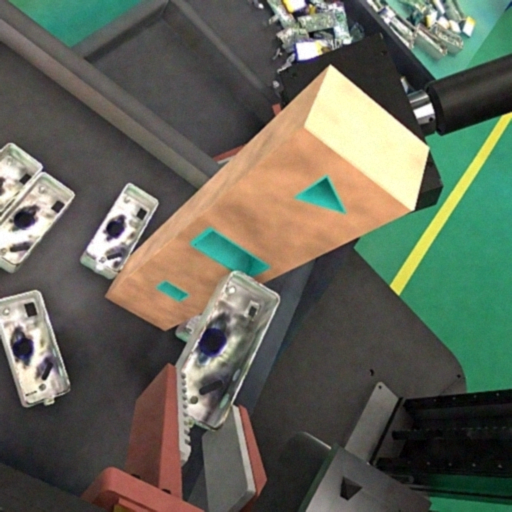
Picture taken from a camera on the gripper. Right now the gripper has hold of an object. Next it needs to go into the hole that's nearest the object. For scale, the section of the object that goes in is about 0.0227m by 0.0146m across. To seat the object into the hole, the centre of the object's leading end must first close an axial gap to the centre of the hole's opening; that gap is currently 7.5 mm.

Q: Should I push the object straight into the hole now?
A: No. Swing the object's rear end 4° right and 8° towards the camera, pivoting on its leading end. Twist it 6° clockwise, as seen from its rear end. Move the object 13.3 mm left. Then push it straight in.
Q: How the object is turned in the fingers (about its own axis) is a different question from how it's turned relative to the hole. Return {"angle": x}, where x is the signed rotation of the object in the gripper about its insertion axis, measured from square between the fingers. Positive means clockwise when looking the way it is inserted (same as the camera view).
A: {"angle": -9}
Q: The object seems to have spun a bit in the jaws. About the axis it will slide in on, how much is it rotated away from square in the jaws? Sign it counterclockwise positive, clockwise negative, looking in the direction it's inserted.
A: 9°
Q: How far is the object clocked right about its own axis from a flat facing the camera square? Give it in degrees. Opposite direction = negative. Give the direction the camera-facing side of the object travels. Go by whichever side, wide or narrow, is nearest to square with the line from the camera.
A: 14
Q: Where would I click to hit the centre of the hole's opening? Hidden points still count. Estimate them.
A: [229, 255]
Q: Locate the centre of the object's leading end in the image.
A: [253, 282]
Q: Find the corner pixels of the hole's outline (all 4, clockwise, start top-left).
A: [193, 245], [212, 230], [266, 265], [244, 277]
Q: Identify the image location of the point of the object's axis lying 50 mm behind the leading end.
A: [195, 399]
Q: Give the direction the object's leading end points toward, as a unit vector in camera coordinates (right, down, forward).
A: [0.42, -0.83, 0.36]
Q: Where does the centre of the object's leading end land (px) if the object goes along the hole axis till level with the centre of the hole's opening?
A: [259, 267]
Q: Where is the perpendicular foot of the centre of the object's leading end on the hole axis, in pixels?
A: [222, 270]
